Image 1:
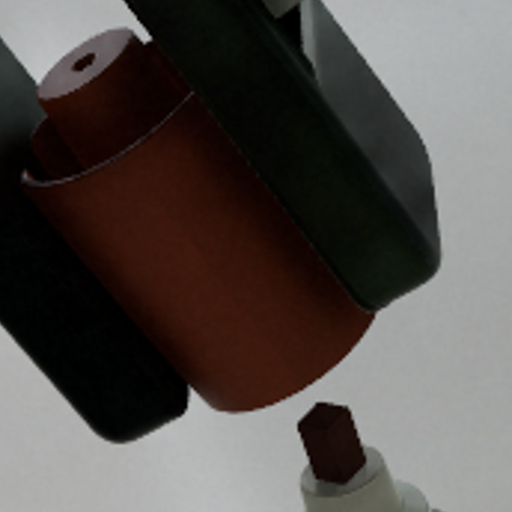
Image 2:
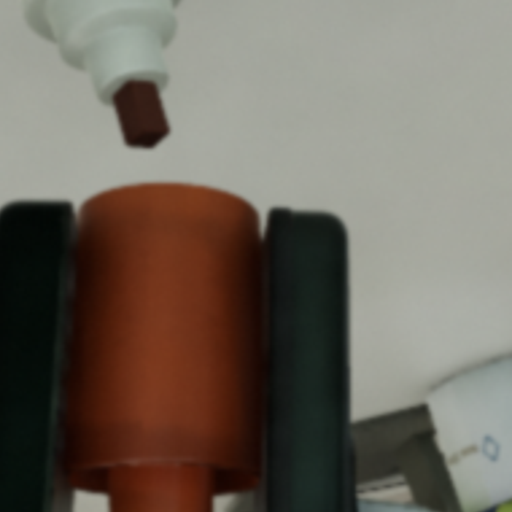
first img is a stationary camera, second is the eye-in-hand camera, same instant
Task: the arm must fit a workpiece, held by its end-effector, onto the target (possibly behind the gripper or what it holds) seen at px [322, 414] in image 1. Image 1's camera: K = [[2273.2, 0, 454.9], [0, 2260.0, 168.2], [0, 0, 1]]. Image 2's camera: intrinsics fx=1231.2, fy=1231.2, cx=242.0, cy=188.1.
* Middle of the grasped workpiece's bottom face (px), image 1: (292, 336)
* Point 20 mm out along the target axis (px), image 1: (255, 219)
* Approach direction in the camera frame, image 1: [0.24, 0.85, 0.47]
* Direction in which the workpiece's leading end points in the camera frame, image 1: [0.51, 0.74, 0.44]
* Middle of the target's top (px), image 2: (148, 140)
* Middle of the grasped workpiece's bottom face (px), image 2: (168, 216)
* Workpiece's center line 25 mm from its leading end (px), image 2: (162, 473)
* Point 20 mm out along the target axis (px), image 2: (202, 323)
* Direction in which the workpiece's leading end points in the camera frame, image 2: [0.00, -0.92, 0.39]
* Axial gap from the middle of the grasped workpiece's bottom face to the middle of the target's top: 8.5 mm
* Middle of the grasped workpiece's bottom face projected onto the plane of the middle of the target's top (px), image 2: (146, 142)
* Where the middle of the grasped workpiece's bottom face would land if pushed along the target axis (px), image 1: (319, 416)
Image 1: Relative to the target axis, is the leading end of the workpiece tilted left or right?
Right
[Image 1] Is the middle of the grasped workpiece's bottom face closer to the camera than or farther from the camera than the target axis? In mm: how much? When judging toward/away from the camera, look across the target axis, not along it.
Closer, 0.3 mm
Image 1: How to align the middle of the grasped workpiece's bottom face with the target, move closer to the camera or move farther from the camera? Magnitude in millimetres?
Farther, 0.3 mm
